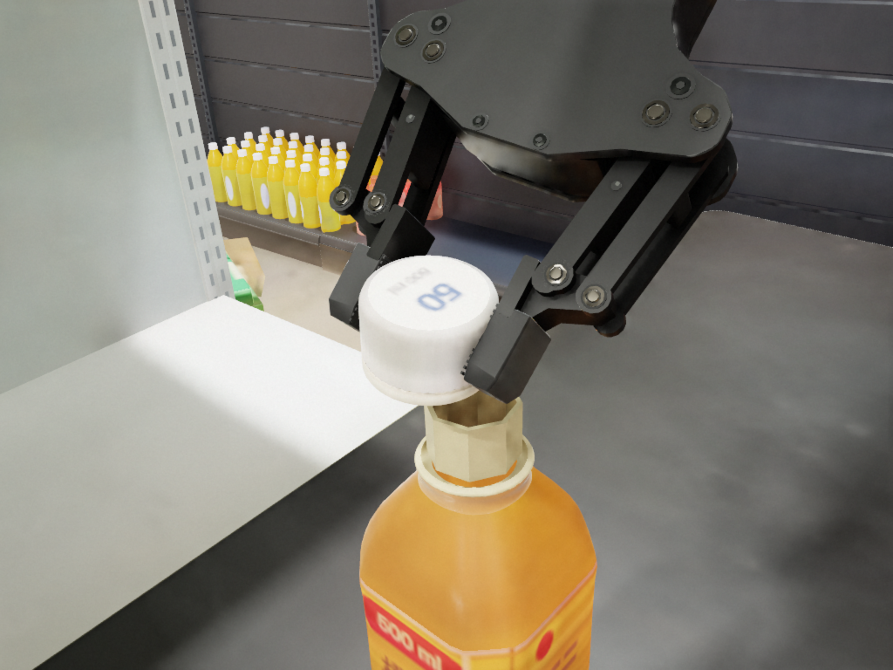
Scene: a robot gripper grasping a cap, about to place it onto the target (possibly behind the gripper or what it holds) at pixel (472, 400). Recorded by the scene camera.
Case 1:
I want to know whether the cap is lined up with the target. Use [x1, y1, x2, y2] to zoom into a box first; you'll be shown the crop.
[290, 260, 590, 560]
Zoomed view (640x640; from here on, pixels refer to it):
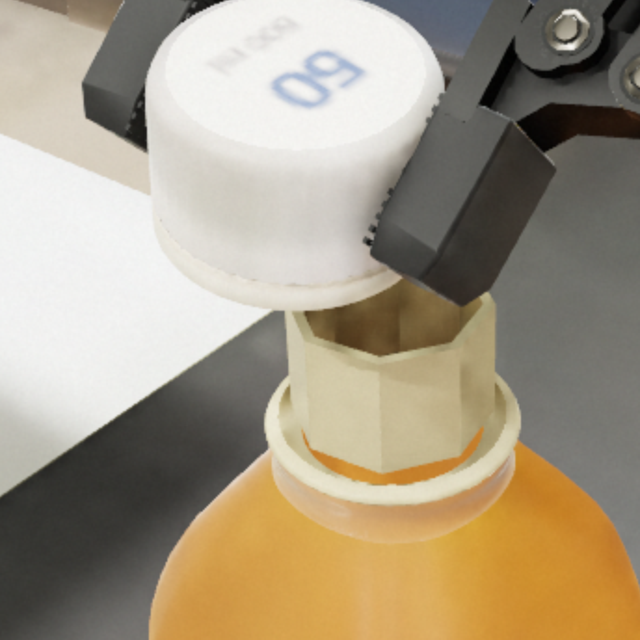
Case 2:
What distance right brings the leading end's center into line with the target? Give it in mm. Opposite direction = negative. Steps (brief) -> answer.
Leading end at x=294, y=212, target at x=388, y=299
Gap along the axis ≈ 20.4 mm
Pushed straight on, it lands at x=303, y=355
Its miss has a component of 87.2 px left
Scale that way ≈ 8.12 px/mm
Offset = 87.2 / 8.12 = 10.7 mm
Answer: 10.7
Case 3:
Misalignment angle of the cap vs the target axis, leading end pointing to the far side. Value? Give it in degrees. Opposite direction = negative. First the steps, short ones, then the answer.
If it were straight, the cap would be seen about 58° from end-on
It's seen about 48° from end-on
Its back end leans 58 - 48 = 10° to the near side, so its leading end points to the far side
Answer: 10
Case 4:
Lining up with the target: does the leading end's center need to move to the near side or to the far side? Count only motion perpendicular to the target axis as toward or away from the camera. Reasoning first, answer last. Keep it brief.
Leading end at x=294, y=212, target at x=388, y=299
Gap along the axis ≈ 20.4 mm
Pushed straight on, it lands at x=303, y=355
Its miss has a component of 52.3 px to the near side
Scale that way ≈ 4.79 px/mm
Offset = 52.3 / 4.79 = 10.9 mm
Answer: Far side
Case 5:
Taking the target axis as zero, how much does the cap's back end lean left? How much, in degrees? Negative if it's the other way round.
-3
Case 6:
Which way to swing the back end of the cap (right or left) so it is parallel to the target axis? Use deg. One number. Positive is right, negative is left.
-3
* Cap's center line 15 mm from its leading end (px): x=295, y=109
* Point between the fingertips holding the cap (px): x=266, y=212
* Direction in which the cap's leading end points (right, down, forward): [-0.02, 0.76, 0.64]
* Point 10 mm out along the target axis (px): x=386, y=232
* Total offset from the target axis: 15.3 mm
